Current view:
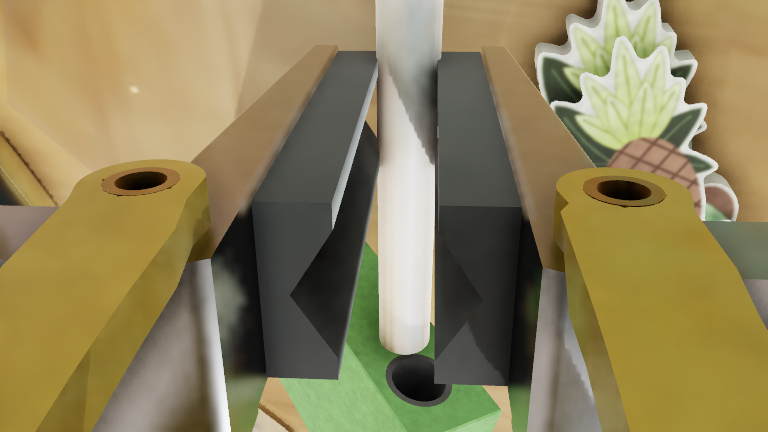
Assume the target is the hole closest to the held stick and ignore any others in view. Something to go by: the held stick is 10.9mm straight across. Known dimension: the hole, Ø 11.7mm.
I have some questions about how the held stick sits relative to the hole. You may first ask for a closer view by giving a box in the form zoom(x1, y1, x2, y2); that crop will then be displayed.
zoom(270, 152, 550, 432)
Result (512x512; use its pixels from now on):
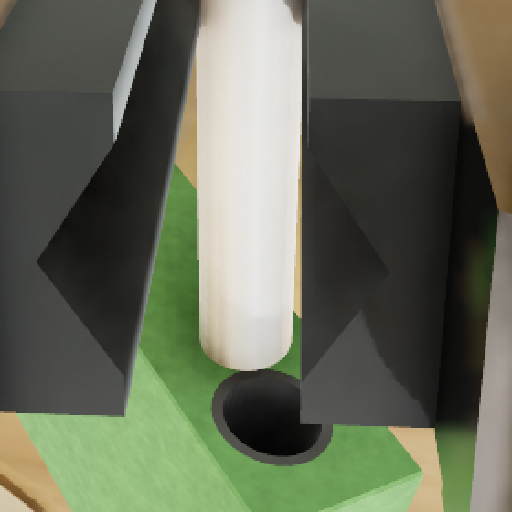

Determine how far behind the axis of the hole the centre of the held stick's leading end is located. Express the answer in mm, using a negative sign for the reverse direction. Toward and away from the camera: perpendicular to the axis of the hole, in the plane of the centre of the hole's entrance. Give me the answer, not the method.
8.4

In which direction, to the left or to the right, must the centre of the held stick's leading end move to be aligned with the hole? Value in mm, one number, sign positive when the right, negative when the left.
5.7

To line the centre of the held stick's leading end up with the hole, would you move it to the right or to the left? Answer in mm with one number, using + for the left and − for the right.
-5.7

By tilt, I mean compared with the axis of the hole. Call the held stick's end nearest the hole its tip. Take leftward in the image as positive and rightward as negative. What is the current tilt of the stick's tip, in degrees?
-12°

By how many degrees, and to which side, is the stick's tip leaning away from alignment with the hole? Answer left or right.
12 degrees, right

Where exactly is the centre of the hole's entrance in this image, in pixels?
[272, 415]

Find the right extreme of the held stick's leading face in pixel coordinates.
[290, 349]

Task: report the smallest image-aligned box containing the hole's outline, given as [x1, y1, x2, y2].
[222, 377, 321, 456]

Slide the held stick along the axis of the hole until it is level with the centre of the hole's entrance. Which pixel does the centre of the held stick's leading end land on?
[242, 350]

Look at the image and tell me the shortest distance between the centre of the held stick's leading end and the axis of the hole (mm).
10.2 mm
